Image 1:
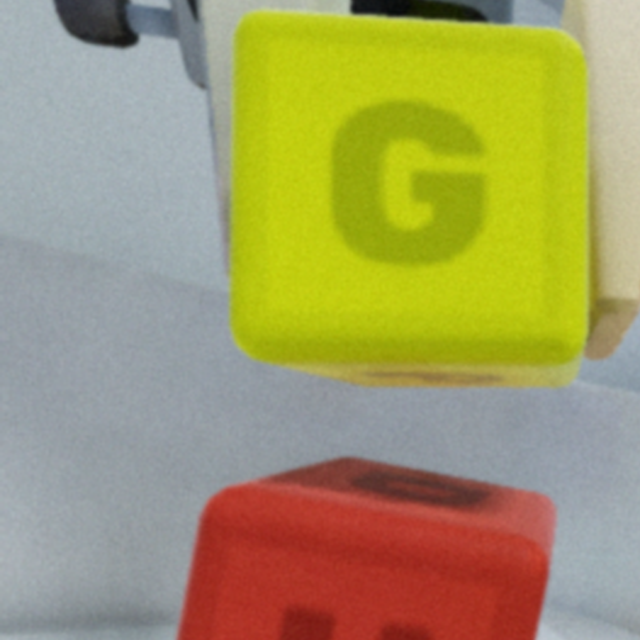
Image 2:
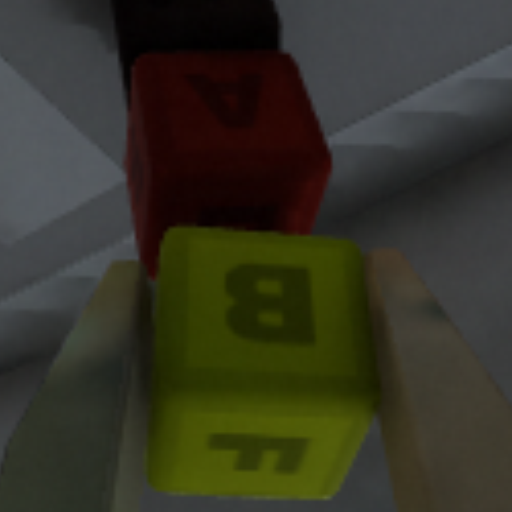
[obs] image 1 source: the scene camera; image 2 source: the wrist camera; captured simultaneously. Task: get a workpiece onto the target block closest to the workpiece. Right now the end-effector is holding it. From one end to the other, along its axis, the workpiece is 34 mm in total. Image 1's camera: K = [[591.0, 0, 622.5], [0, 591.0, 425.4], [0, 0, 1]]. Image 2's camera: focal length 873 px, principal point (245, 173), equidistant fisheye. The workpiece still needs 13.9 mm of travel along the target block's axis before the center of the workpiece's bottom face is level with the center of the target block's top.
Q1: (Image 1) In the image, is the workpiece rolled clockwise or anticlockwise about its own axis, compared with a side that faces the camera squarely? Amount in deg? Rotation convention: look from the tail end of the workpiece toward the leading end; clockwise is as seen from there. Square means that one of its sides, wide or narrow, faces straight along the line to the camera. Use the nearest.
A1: 11.1° clockwise

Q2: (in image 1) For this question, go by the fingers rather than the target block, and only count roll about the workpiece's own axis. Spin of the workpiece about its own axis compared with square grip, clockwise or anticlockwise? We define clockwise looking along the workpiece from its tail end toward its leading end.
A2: Clockwise

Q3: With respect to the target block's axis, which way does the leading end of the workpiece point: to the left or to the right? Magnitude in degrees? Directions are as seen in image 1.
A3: 10.5° right

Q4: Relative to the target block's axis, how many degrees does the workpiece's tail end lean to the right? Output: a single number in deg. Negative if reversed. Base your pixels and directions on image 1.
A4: -10.5

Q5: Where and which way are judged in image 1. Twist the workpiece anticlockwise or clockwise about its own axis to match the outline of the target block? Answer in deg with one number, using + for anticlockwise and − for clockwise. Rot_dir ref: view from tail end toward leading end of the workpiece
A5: -0.7

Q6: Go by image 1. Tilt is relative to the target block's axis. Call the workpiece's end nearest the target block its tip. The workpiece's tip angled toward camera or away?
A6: toward

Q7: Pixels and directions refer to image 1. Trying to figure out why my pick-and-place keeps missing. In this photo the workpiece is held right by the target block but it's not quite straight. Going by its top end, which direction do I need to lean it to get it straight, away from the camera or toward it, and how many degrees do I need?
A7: Toward the camera, 6.0°
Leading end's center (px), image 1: (443, 378)
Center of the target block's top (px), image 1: (422, 489)
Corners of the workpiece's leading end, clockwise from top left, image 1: (225, 360), (581, 364), (575, 389), (352, 388)
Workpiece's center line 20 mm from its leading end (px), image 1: (444, 217)
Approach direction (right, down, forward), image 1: [-0.20, 0.98, 0.03]
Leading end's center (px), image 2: (251, 288)
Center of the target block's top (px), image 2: (236, 229)
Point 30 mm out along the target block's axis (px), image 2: (271, 364)
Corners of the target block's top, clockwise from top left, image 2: (160, 175), (334, 167), (299, 274), (147, 285)
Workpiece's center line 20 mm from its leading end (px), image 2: (254, 381)
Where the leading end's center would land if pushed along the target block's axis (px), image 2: (235, 229)
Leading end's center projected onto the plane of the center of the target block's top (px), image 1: (421, 488)
